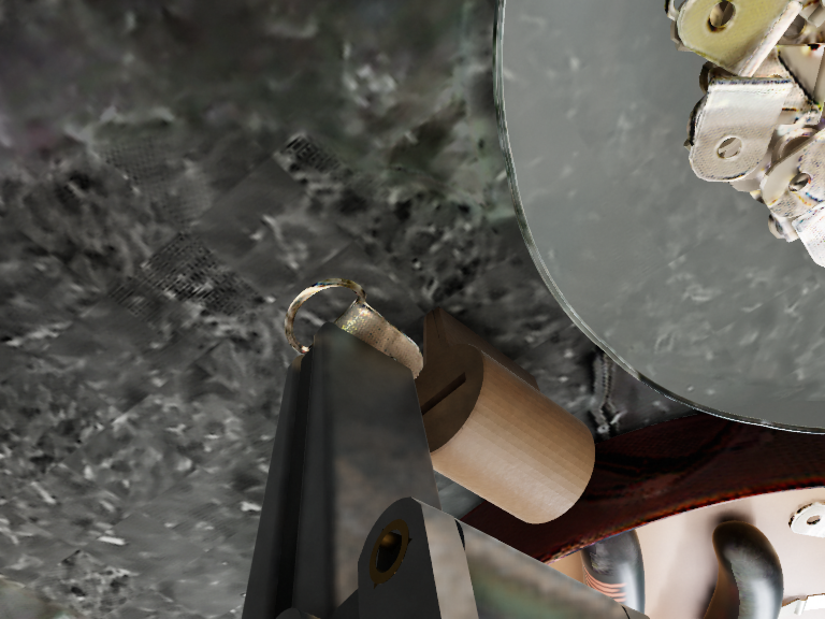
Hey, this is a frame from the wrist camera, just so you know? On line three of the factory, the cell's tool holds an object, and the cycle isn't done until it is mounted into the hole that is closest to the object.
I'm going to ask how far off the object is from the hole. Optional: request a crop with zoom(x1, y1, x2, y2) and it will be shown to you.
zoom(270, 190, 580, 500)
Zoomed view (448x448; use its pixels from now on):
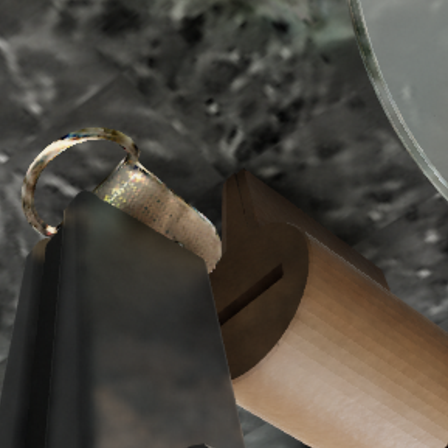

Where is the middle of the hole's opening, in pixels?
(243, 300)

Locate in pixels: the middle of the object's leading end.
(202, 278)

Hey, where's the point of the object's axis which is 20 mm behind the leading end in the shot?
(98, 197)

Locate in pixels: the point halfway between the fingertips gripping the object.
(117, 273)

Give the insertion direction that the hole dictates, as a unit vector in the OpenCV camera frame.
[0.74, 0.51, 0.44]

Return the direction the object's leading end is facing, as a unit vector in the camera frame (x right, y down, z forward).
[0.70, 0.59, 0.41]

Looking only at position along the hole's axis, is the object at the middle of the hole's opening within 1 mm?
No

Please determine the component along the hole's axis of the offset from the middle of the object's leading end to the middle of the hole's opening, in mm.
8

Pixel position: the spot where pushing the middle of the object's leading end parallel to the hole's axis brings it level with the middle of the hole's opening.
(242, 304)

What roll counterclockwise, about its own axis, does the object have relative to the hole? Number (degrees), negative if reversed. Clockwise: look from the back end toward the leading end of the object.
12

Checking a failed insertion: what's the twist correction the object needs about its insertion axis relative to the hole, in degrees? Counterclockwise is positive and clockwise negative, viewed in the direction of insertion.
-12°

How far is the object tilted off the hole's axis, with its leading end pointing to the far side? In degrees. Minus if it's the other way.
-1

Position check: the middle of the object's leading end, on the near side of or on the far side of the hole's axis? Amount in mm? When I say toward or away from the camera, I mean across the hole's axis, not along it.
0 mm

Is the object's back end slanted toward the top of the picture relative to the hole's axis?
Yes

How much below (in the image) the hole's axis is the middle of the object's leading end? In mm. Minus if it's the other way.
1

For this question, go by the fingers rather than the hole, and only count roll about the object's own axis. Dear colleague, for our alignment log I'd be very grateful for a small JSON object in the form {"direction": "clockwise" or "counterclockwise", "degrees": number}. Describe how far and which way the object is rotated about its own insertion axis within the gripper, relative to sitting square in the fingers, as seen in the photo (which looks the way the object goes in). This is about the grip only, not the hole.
{"direction": "counterclockwise", "degrees": 6}

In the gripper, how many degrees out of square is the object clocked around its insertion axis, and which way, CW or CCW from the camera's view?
6° CCW
